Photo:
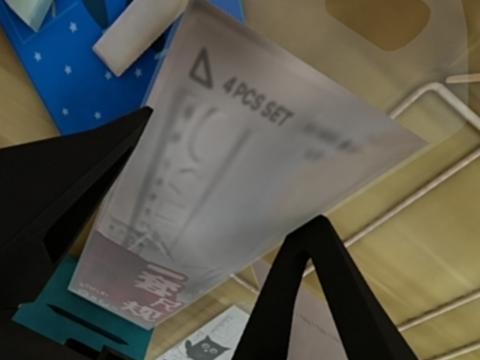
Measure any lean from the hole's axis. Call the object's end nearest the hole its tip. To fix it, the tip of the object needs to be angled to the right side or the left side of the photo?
It needs to be angled to the right side.
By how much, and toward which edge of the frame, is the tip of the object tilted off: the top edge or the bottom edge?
5° toward the bottom edge
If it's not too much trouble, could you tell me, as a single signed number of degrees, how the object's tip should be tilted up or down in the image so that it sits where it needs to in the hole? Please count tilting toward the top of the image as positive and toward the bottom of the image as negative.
+5°
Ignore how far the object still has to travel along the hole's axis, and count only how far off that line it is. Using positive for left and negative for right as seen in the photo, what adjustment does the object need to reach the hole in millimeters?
+15.7 mm
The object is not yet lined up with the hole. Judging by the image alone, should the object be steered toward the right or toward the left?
Toward the left
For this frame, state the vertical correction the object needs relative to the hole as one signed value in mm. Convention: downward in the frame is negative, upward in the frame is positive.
-11.8 mm
